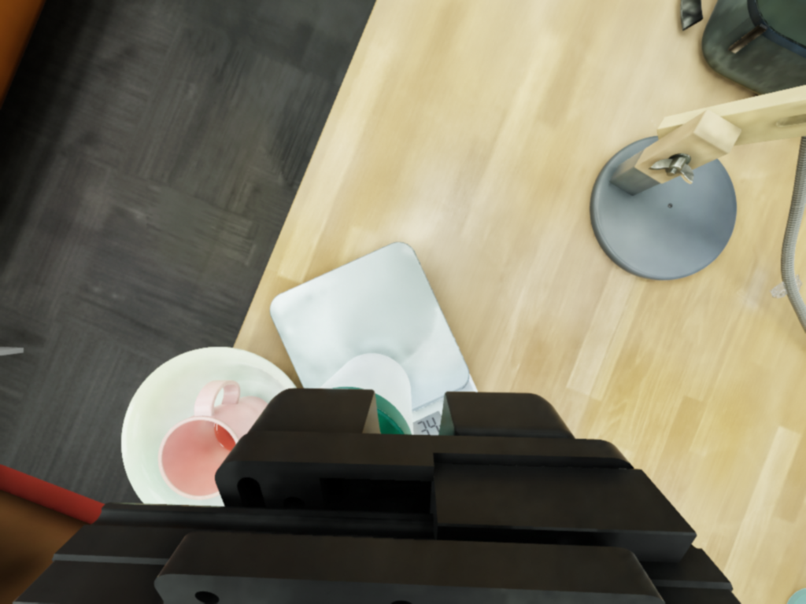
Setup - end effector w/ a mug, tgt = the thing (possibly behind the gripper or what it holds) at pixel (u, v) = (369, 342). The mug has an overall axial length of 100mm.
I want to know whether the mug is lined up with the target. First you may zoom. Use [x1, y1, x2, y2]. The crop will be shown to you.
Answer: [160, 104, 660, 604]
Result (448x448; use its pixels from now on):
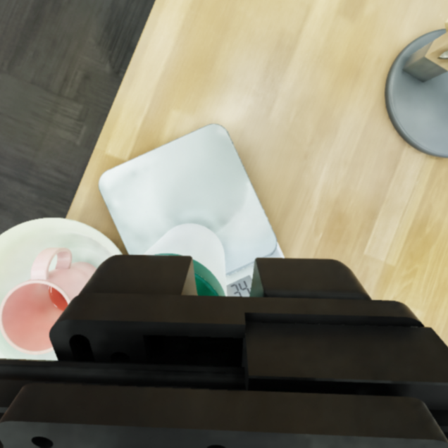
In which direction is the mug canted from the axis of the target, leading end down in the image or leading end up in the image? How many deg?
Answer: Up, 4°
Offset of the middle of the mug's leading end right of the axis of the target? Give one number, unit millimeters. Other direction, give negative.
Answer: 4.5
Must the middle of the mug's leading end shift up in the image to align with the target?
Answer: Yes
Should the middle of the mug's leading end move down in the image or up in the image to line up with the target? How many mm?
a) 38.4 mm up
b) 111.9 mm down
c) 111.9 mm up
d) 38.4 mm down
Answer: a
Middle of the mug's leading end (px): (190, 256)
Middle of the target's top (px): (188, 214)
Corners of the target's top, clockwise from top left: (92, 176), (221, 117), (282, 251), (153, 311)
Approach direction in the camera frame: [-0.02, 0.01, 1.00]
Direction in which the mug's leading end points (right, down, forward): [0.05, -0.06, 1.00]
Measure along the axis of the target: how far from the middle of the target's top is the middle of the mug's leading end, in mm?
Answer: Unclear from nearly end-on: about 4 to 29 mm. A side view would settle it.
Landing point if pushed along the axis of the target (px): (192, 251)
